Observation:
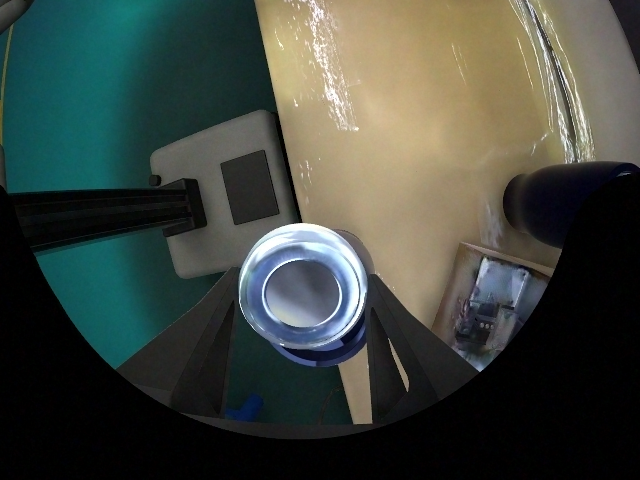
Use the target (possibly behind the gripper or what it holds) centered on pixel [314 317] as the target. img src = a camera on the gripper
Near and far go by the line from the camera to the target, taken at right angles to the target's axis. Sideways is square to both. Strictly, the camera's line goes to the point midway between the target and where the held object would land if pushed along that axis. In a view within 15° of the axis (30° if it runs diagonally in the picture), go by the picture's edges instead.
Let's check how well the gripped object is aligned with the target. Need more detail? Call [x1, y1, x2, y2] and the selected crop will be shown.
[140, 100, 510, 470]
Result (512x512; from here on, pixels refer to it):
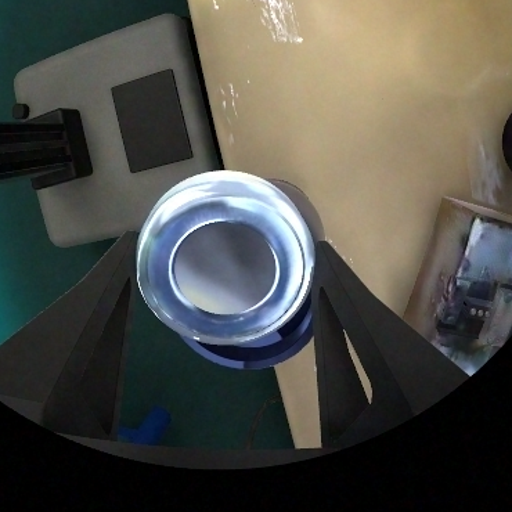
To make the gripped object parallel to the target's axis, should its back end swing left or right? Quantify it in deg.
left, 13°
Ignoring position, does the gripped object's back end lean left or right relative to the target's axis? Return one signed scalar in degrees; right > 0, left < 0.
13
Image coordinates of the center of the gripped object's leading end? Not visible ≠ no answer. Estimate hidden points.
(224, 253)
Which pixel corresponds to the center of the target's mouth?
(242, 300)
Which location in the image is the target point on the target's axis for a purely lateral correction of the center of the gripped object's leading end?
(230, 329)
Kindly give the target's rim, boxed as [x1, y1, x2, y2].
[173, 232, 312, 360]
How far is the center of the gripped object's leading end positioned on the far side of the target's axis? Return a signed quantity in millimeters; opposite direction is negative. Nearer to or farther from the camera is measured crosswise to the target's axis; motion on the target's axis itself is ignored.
-26
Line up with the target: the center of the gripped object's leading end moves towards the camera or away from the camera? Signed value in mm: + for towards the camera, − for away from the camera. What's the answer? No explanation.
-26
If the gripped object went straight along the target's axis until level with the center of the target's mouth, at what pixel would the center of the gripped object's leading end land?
(237, 234)
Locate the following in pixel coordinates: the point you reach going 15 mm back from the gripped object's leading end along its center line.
(225, 271)
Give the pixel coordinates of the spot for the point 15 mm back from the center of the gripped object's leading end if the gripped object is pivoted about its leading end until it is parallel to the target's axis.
(216, 267)
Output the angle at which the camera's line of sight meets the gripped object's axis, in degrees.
22°
